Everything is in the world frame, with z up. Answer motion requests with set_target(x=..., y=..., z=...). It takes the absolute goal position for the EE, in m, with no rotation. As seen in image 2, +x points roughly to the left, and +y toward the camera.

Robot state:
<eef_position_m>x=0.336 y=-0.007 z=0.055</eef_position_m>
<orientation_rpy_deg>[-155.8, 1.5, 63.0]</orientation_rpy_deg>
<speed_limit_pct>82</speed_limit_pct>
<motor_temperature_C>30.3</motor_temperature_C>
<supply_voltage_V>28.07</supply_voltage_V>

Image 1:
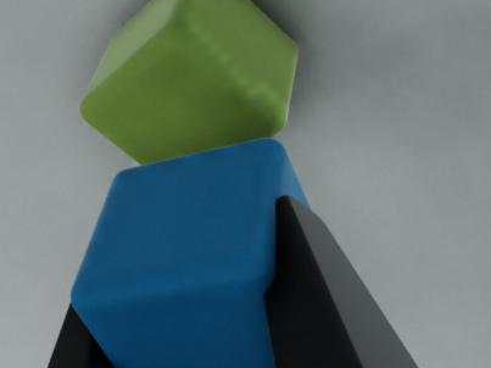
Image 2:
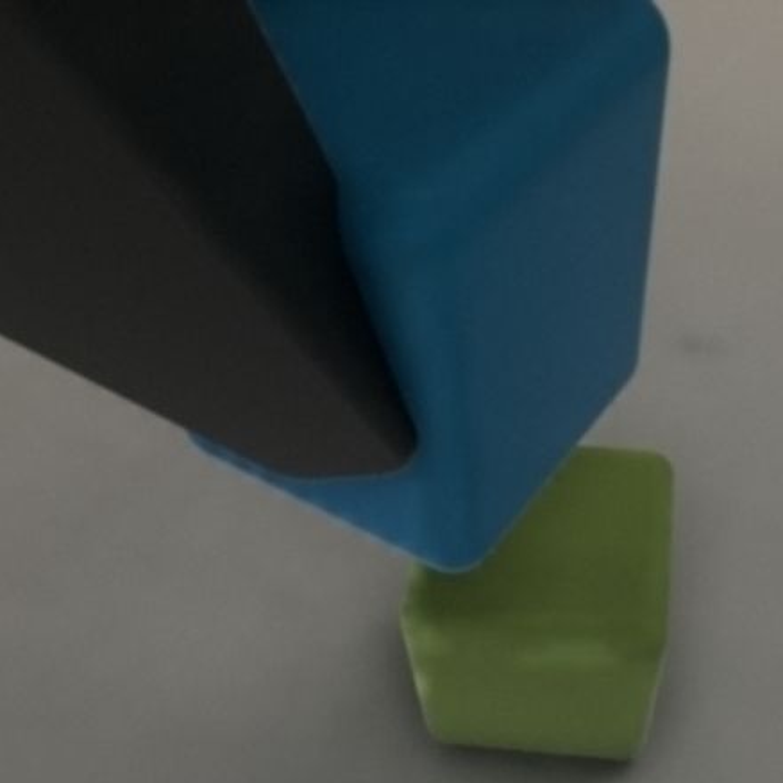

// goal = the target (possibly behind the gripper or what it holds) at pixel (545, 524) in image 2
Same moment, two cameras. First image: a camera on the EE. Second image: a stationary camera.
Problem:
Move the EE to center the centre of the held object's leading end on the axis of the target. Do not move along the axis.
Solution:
set_target(x=0.326, y=-0.011, z=0.055)
